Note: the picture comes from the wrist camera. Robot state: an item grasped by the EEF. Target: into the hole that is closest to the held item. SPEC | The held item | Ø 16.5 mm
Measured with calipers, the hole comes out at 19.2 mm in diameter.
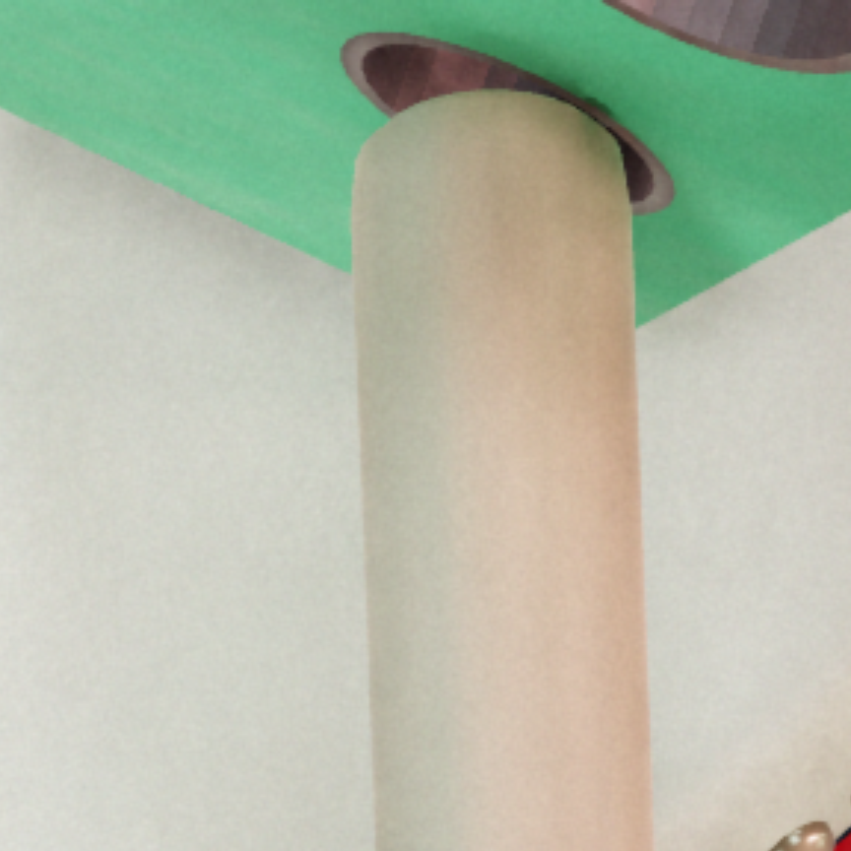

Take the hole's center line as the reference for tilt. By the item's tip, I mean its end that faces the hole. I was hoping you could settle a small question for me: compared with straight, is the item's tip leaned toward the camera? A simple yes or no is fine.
No
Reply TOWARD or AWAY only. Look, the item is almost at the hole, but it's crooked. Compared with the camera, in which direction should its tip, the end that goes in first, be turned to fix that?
TOWARD
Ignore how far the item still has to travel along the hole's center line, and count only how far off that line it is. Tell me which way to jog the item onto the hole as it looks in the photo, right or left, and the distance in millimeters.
Right, 1.0 millimeters
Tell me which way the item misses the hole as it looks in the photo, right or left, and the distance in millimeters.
Left, 1.0 millimeters
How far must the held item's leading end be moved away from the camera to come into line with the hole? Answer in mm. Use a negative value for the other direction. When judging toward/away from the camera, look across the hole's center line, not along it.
7.0
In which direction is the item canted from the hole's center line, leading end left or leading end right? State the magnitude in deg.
21° left
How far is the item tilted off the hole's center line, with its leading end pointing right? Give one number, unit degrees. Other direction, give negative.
-21
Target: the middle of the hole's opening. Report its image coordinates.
(508, 127)
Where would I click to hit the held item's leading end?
(487, 135)
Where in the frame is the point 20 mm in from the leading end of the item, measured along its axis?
(500, 475)
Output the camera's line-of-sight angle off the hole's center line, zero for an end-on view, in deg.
74
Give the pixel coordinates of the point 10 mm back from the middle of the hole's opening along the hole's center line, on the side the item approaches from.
(452, 289)
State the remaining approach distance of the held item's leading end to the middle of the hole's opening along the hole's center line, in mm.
2.9 mm
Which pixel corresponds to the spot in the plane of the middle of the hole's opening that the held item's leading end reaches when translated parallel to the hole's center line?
(504, 85)
